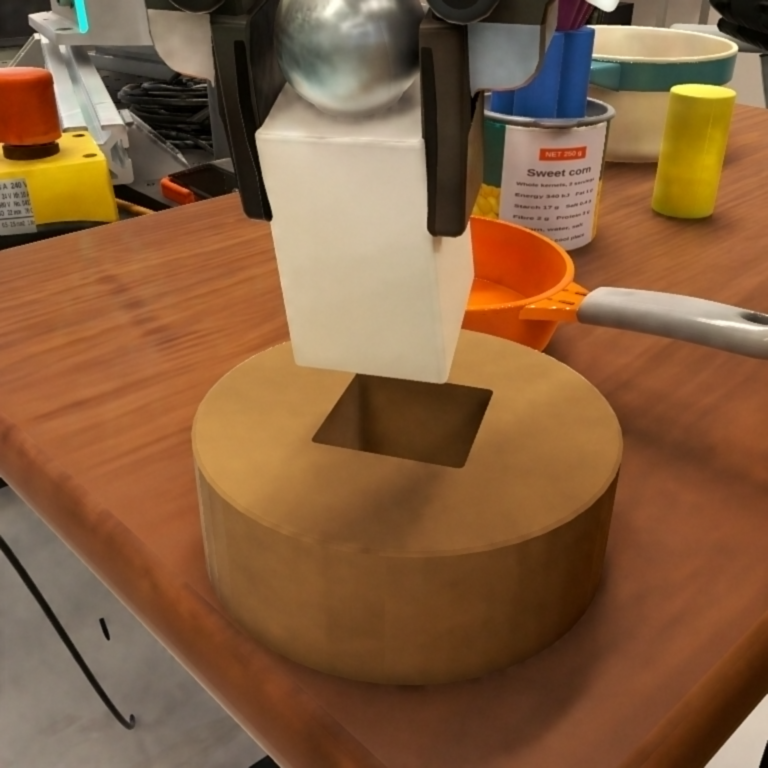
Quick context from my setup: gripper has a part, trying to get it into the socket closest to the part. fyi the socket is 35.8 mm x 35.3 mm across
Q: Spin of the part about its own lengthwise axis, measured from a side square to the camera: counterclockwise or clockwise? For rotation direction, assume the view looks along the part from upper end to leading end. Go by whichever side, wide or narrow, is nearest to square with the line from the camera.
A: clockwise
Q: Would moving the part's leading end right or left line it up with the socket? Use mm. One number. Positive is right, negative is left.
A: 4.8
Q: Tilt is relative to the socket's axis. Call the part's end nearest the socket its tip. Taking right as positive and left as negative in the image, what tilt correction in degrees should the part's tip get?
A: -6°
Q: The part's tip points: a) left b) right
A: b
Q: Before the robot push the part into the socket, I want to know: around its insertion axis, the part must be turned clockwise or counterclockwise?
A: Clockwise
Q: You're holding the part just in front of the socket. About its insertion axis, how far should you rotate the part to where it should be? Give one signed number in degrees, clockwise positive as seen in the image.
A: +2°
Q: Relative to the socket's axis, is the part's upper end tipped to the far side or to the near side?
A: near side
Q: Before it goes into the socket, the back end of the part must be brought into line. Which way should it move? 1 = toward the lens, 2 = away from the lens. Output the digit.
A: 2
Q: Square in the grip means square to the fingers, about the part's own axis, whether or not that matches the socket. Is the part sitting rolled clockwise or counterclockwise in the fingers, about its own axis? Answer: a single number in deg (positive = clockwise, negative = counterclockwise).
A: 0
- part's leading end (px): [387, 319]
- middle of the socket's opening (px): [406, 414]
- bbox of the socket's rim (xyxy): [309, 369, 494, 469]
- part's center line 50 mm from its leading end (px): [362, 126]
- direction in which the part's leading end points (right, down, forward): [0.09, 0.64, 0.76]
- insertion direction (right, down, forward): [-0.01, 0.87, 0.50]
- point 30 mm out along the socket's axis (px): [409, 298]
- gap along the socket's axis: 24.6 mm
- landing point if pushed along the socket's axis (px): [386, 412]
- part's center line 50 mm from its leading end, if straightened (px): [390, 88]
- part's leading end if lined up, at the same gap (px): [408, 321]
